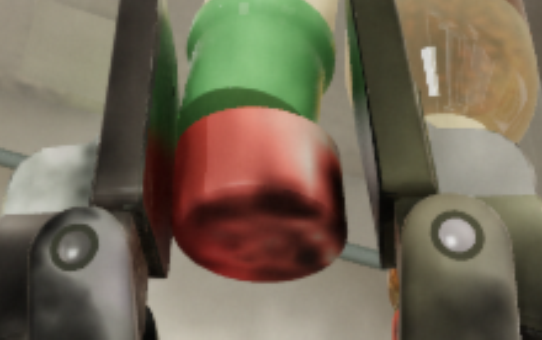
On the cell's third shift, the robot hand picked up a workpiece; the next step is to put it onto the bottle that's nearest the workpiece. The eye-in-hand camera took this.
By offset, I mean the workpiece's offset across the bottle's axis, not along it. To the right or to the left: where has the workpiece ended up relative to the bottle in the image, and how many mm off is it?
To the right, 2.2 mm
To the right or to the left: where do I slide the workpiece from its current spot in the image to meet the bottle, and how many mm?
To the left, 2.2 mm
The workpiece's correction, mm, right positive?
-2.2 mm
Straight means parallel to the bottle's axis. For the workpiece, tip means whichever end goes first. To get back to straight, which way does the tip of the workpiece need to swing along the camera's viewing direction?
Away from the camera
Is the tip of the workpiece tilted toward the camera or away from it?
toward
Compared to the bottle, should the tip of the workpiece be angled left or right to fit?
Right.
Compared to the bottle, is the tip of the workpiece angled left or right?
Left.
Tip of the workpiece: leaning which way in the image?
Left
